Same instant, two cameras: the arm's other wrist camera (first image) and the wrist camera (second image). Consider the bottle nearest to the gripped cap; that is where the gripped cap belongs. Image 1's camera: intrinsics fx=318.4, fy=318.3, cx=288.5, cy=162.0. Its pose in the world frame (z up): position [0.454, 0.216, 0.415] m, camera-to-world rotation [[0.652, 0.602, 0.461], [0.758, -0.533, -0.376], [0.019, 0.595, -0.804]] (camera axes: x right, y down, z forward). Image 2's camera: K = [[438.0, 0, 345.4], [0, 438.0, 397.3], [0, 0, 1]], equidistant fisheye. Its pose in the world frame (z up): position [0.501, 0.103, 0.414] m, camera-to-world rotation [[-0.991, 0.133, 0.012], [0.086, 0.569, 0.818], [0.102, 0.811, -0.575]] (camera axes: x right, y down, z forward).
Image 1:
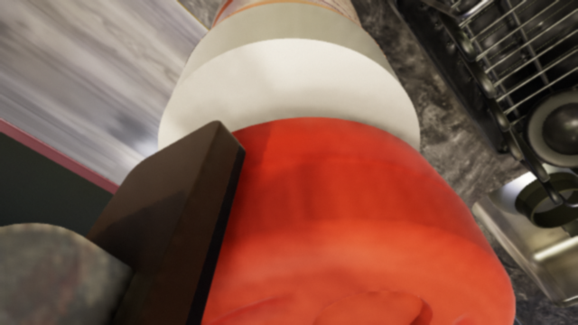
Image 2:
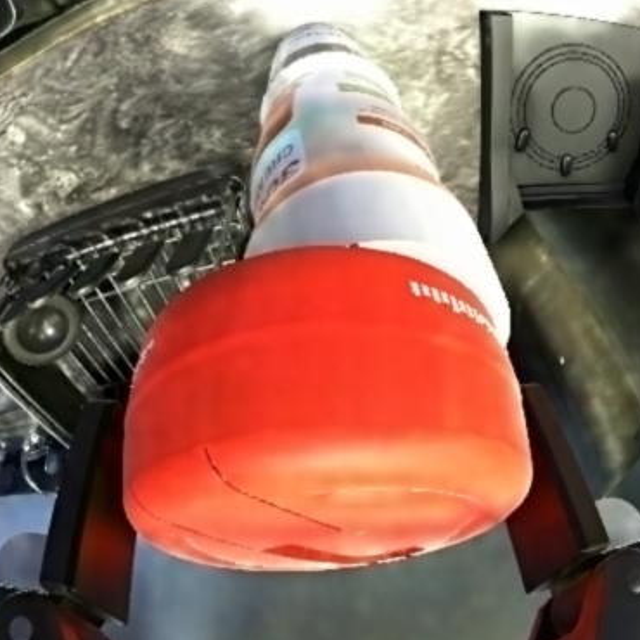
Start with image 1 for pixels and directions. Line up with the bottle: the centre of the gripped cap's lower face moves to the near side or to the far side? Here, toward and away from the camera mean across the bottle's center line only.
Near side
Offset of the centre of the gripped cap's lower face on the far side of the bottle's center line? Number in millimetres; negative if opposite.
16
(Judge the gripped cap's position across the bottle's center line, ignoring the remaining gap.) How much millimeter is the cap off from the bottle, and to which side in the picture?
2 mm to the right
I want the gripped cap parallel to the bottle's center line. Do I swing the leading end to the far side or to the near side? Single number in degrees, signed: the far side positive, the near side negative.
-2.5
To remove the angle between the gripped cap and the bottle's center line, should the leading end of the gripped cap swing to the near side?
Yes
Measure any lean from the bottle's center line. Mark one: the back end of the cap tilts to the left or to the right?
right
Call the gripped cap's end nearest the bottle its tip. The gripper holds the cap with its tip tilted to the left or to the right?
The tip is tilted to the left.
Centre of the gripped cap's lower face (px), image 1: (300, 239)
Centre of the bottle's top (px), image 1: (290, 165)
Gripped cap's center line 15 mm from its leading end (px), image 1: (308, 289)
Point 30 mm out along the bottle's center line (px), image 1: (293, 260)
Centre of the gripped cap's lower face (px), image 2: (318, 386)
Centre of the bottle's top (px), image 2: (376, 360)
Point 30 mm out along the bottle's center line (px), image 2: (397, 474)
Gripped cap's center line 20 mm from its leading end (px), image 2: (326, 477)
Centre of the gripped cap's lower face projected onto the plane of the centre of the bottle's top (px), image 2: (315, 344)
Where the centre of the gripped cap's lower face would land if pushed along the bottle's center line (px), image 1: (298, 207)
